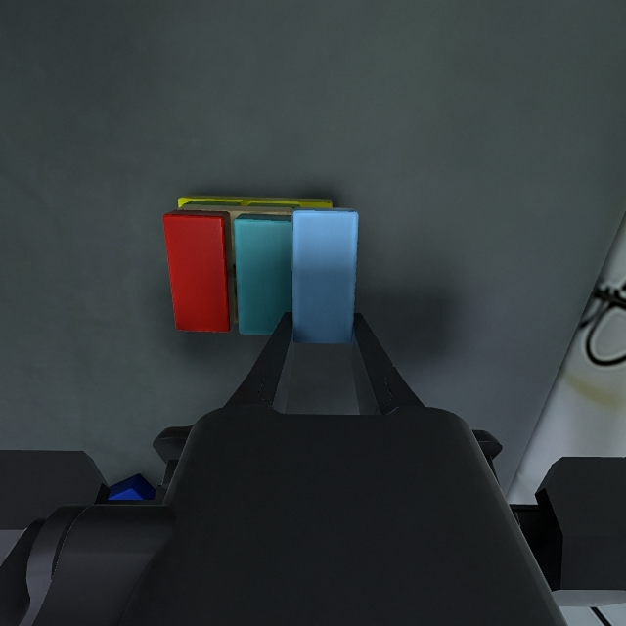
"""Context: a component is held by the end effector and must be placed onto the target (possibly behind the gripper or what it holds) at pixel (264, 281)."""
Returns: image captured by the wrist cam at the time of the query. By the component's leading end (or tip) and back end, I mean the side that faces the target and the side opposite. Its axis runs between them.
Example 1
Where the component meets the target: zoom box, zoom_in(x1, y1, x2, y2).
zoom_in(170, 50, 520, 400)
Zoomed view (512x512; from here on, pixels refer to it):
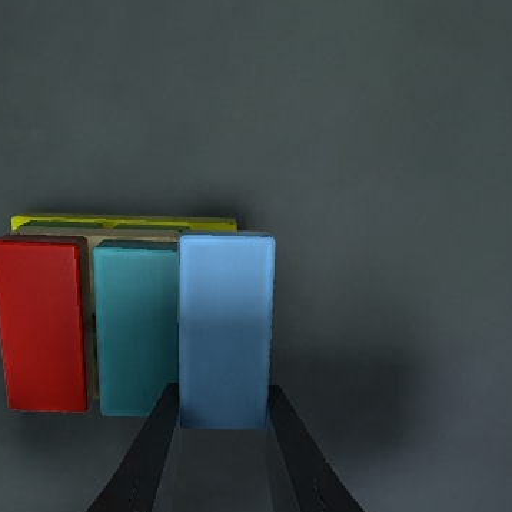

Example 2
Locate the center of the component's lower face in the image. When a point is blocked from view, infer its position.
(223, 325)

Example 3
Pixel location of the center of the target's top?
(138, 338)

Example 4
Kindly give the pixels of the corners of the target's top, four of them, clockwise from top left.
(90, 246), (182, 249), (179, 419), (99, 417)

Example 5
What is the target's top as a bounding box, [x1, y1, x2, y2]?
[90, 246, 182, 419]

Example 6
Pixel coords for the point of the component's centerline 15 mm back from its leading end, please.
(224, 338)

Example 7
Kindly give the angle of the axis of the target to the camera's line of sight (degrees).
20°

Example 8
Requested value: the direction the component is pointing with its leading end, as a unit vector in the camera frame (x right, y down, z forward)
[0.00, -0.33, 0.94]

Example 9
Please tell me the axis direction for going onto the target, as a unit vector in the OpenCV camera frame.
[0.00, -0.40, 0.91]

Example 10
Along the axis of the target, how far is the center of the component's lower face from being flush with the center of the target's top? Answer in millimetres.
3 mm

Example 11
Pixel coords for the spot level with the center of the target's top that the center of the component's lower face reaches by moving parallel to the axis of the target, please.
(223, 322)

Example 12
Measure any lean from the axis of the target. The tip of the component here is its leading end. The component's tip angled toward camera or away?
away

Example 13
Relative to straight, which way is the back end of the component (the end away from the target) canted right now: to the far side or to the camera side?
Camera side

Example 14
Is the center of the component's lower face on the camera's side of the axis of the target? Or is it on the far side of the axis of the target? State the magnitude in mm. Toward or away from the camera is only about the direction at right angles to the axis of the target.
Camera's side, 10 mm

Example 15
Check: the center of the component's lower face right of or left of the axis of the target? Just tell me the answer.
Right

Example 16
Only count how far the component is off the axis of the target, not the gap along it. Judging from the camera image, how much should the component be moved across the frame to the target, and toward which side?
25 mm toward the left
